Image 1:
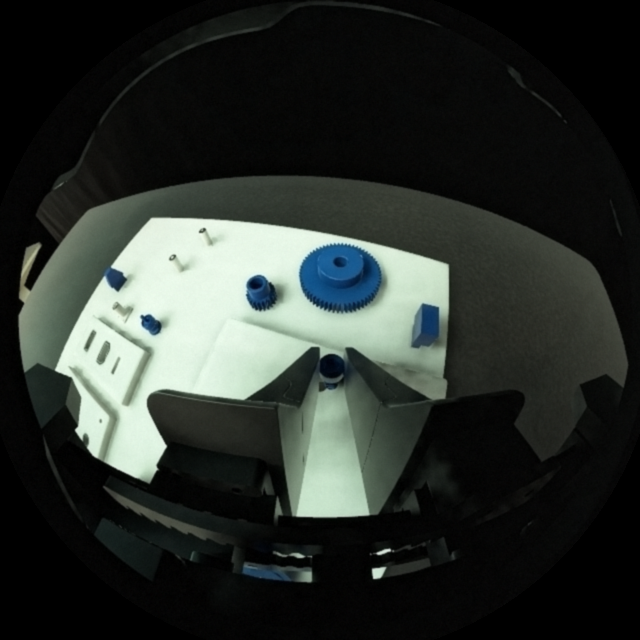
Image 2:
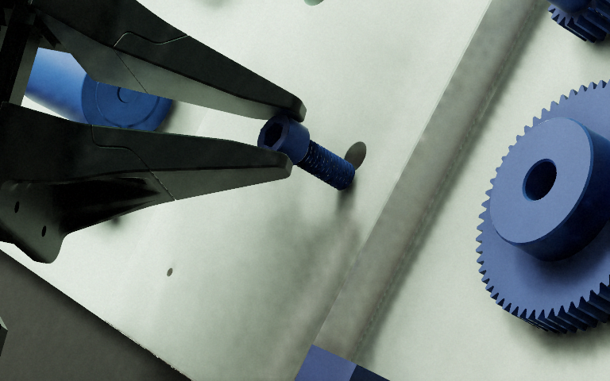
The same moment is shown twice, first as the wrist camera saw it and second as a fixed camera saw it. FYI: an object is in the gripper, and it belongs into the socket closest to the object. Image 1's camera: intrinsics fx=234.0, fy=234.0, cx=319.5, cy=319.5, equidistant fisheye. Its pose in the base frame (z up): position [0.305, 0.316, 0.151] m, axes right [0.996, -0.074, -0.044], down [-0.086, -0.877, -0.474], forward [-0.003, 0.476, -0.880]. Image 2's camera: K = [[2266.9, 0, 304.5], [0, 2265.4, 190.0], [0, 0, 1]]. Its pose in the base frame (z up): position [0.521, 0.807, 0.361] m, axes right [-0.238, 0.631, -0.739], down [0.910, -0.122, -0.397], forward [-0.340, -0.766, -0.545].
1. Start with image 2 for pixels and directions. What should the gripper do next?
Swing the object's rear end 4° away from the viewer, pivoting on its leading end. Shift the object 6 mm toward the top of the picture and 2 mm away from the viewer. Then slide it straight in.
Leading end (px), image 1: (331, 383)
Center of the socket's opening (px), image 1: (320, 383)
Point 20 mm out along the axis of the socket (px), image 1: (318, 374)
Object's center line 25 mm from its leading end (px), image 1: (331, 367)
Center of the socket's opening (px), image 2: (354, 156)
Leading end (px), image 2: (345, 177)
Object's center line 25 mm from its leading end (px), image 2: (280, 139)
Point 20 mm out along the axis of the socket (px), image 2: (299, 126)
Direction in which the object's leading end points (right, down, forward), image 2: [0.70, 0.40, 0.60]
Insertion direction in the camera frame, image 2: [0.74, 0.40, 0.55]
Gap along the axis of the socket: 1 mm
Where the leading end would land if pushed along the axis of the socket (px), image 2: (348, 178)
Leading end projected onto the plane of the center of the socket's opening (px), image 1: (331, 383)

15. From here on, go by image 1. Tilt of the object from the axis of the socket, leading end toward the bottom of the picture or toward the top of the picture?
Down

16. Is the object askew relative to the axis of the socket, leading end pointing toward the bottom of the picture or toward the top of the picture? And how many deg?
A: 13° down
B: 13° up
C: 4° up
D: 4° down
D
